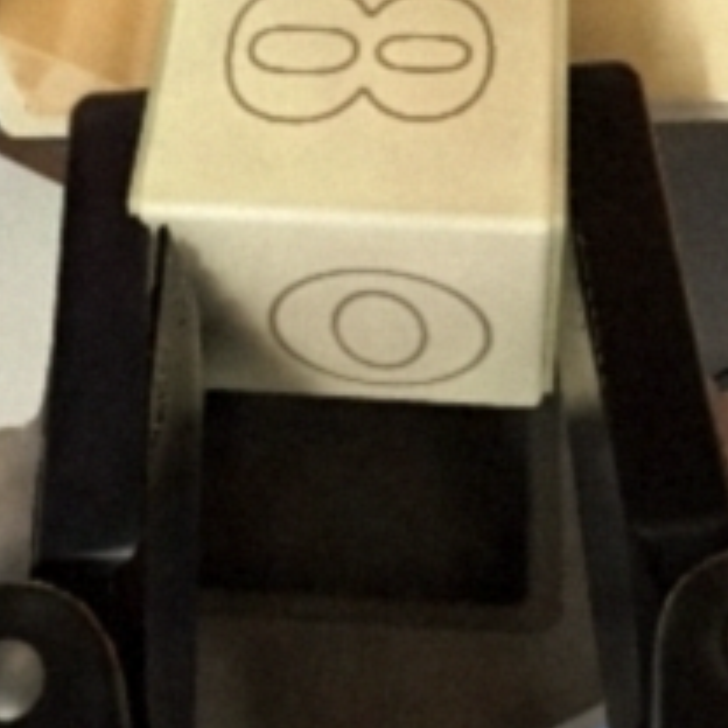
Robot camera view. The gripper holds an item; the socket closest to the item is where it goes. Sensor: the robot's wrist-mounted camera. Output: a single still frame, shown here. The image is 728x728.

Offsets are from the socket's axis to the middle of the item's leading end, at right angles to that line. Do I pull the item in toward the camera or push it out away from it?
Pull it in toward the camera, 7.7 mm.
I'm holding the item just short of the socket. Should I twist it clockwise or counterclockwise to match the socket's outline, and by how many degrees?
Counterclockwise, 2 degrees.
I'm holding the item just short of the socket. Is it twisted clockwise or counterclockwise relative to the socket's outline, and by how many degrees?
Clockwise, 2 degrees.
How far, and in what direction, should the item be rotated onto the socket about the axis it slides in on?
2 degrees counterclockwise
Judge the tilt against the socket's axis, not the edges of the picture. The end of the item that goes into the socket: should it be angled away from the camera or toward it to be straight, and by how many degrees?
Away from the camera, 3°
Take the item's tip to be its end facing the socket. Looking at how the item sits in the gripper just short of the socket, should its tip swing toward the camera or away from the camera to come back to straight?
Its tip should swing 3° away from the camera.
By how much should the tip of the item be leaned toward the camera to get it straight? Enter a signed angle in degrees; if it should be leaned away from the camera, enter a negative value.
-3°
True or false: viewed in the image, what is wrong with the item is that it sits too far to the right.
True
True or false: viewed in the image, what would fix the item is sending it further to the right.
False
